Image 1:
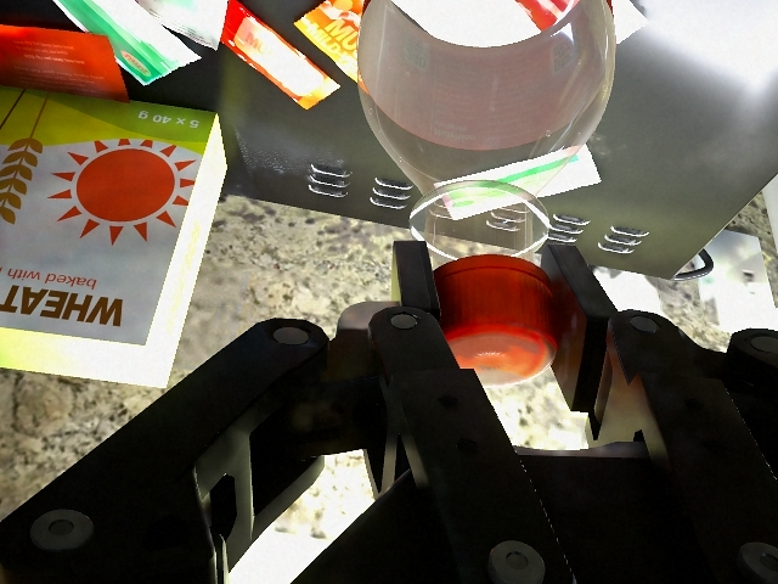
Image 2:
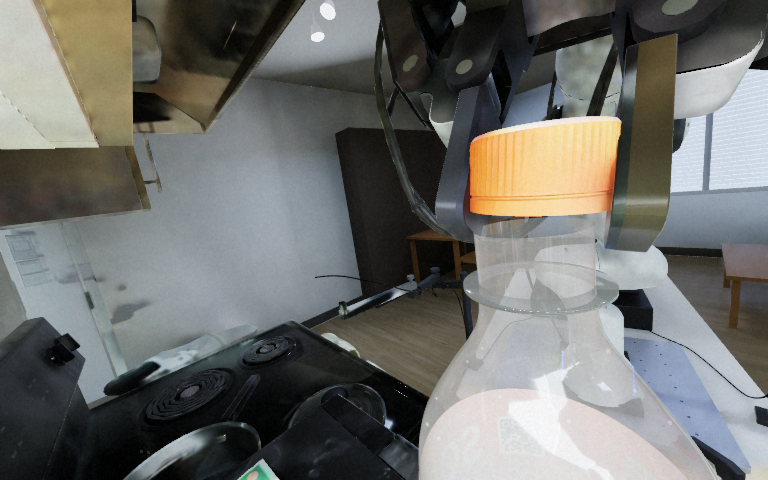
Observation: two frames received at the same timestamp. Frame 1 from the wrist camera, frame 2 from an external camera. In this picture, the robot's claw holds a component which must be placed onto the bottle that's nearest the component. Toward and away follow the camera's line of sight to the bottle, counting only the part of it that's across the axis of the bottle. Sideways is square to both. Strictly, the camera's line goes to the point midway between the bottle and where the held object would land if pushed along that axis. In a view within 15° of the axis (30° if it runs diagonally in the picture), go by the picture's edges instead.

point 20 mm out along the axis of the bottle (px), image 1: (476, 302)
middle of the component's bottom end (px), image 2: (535, 207)
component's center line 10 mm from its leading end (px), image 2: (537, 163)
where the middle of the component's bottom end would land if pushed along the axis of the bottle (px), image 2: (539, 278)
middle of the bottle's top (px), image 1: (478, 230)
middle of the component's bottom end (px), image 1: (484, 293)

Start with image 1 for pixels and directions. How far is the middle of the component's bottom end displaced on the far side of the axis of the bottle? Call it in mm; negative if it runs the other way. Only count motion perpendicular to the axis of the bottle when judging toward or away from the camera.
0
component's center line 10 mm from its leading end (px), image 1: (487, 332)
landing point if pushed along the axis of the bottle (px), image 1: (485, 230)
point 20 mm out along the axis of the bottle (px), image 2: (527, 197)

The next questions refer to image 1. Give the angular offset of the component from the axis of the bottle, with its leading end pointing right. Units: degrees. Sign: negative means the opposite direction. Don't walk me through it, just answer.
-4.2

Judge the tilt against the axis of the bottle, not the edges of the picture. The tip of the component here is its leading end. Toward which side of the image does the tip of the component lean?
Left
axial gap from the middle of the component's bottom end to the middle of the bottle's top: 18 mm
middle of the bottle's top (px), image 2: (531, 278)
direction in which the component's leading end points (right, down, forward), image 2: [0.08, 0.98, 0.20]
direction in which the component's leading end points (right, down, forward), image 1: [0.01, -0.83, 0.55]

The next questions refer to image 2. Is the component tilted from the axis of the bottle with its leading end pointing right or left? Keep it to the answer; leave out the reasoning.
left

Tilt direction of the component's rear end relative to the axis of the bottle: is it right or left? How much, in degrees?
4.2° right
